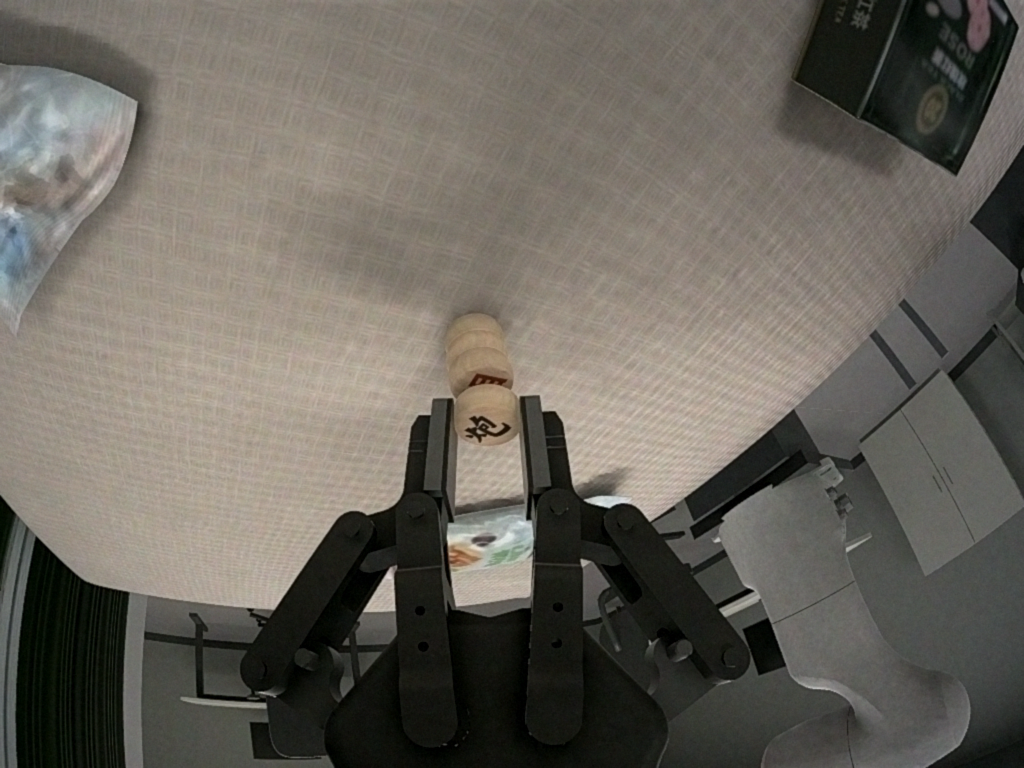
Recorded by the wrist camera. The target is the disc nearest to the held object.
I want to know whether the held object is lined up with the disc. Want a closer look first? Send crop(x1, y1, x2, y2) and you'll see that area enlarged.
crop(430, 330, 540, 440)
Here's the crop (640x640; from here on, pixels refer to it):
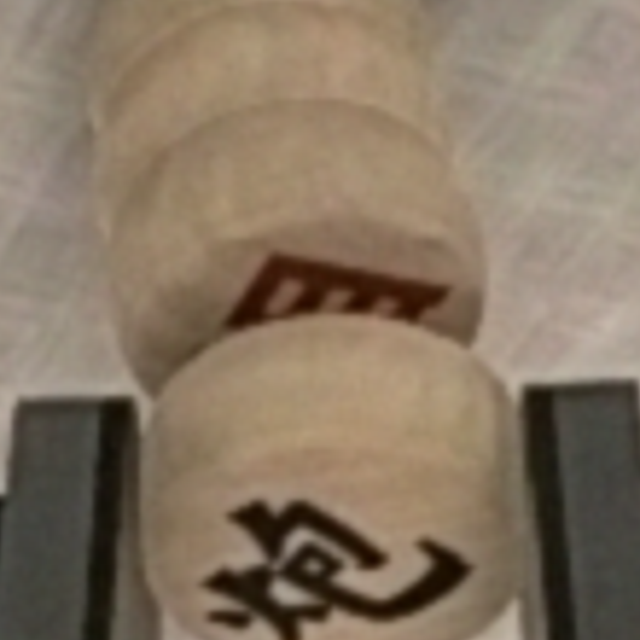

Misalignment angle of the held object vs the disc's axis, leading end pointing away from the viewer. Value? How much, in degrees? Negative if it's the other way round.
5

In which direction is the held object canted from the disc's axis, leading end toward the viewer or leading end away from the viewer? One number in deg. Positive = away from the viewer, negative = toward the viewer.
5

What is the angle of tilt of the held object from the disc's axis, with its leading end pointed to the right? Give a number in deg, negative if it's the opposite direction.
9

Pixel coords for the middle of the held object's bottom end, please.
(335, 433)

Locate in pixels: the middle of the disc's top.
(310, 339)

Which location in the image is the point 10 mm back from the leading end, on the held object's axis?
(336, 561)

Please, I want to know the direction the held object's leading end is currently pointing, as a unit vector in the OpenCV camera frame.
[-0.05, -0.73, 0.69]

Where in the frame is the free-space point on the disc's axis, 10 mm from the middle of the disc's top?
(339, 465)
